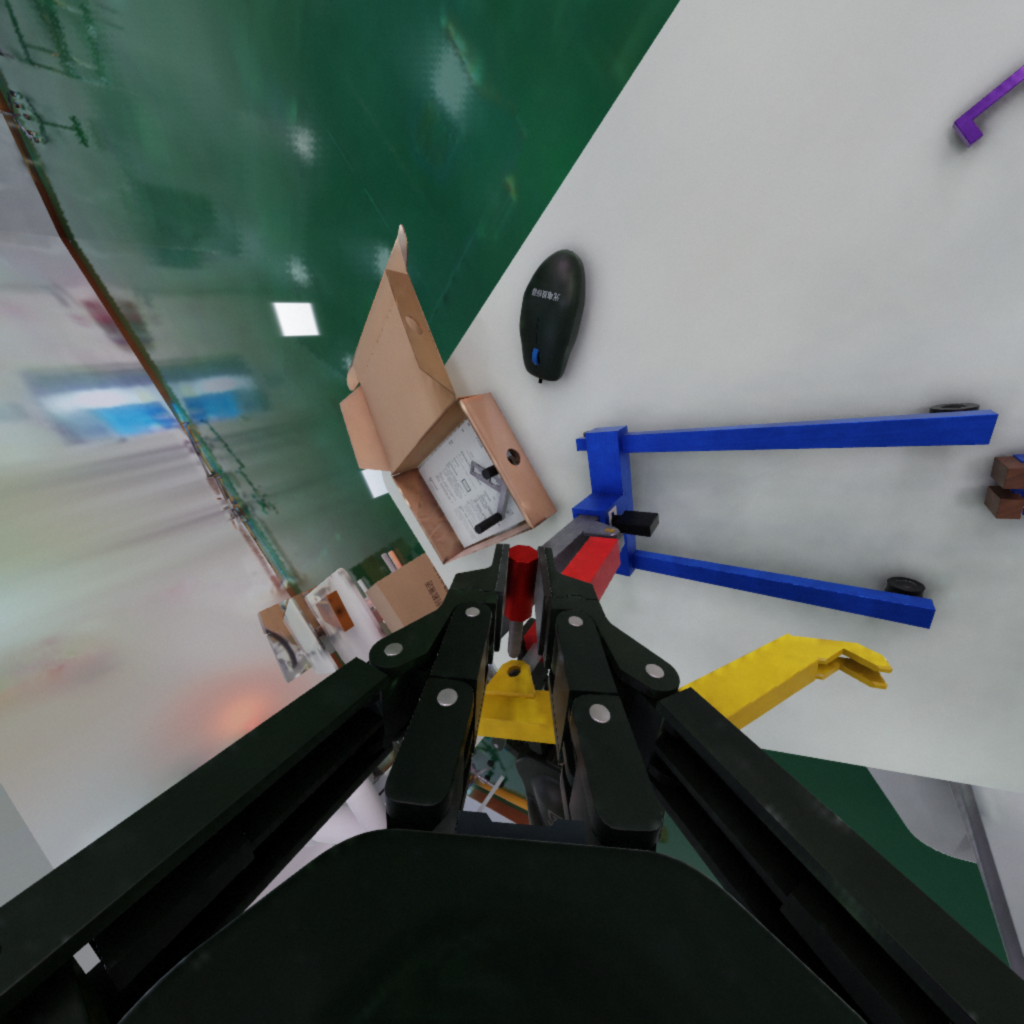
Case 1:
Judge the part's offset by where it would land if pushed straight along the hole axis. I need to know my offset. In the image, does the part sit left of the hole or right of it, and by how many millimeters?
Right of it, 1.7 mm
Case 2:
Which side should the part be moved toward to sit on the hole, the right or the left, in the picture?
left
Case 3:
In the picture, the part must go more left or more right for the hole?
More left
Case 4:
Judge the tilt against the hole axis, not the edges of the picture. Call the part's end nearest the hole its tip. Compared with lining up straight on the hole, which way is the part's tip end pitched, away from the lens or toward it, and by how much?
Away from the lens, 8.6°
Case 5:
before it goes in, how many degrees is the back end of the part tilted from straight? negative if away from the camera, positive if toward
+8.6°
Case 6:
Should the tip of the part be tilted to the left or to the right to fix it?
The tip should be tilted to the right.
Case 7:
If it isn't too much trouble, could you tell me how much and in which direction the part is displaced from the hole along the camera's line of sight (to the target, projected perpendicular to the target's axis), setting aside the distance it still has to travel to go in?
2.4 mm toward the camera
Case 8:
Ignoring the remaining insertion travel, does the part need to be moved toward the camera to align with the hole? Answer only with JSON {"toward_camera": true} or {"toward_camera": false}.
{"toward_camera": false}
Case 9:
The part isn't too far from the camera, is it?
No, it isn't.
